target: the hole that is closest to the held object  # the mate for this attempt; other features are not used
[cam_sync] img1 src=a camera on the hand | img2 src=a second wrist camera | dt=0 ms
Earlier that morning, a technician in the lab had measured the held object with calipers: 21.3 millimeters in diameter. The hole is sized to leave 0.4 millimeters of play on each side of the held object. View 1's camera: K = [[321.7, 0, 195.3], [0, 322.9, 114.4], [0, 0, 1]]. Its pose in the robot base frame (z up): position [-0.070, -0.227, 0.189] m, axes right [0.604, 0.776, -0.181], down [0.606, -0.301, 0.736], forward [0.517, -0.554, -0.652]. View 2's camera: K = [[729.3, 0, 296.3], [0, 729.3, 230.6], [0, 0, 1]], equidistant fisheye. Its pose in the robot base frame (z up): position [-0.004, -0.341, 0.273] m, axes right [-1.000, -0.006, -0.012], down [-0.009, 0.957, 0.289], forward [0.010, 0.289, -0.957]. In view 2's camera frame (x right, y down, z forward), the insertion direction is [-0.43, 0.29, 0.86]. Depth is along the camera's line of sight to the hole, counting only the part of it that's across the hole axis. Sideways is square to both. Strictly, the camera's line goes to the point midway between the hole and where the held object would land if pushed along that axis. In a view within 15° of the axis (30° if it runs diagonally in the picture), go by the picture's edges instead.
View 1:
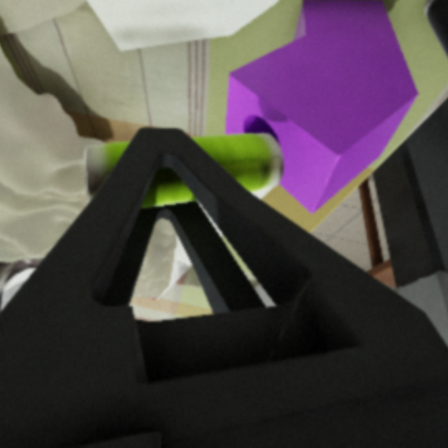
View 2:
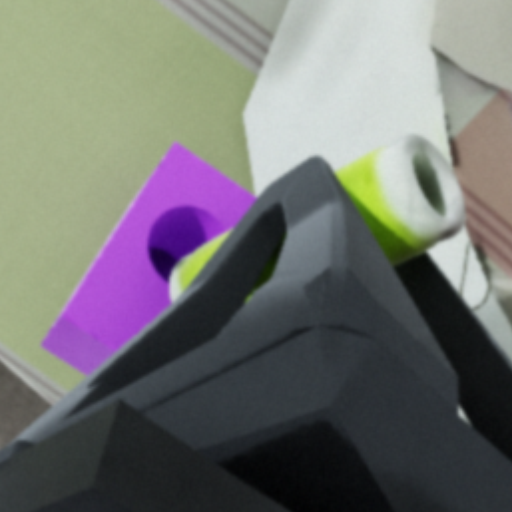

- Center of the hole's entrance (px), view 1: (261, 138)
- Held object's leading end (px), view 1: (268, 160)
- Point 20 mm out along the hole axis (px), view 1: (225, 160)
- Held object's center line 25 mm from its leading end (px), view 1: (207, 166)
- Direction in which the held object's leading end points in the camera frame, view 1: [0.93, -0.04, 0.37]
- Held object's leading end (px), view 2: (201, 298)
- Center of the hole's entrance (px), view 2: (190, 247)
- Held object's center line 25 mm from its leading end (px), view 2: (278, 260)
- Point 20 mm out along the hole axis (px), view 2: (216, 224)
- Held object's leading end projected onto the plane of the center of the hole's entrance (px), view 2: (188, 307)
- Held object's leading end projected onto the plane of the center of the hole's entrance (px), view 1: (287, 146)
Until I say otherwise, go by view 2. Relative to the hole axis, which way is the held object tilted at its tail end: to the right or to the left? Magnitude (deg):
21.6 degrees right
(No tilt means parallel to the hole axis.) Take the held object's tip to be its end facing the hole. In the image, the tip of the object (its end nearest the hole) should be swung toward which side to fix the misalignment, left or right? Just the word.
right
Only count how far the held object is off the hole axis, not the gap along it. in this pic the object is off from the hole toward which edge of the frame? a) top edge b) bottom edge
b
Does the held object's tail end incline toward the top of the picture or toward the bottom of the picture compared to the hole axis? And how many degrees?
9.8 degrees up
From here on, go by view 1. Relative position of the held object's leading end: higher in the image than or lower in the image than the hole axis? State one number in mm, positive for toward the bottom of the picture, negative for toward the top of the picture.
8.9
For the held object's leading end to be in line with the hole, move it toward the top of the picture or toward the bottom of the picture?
Up
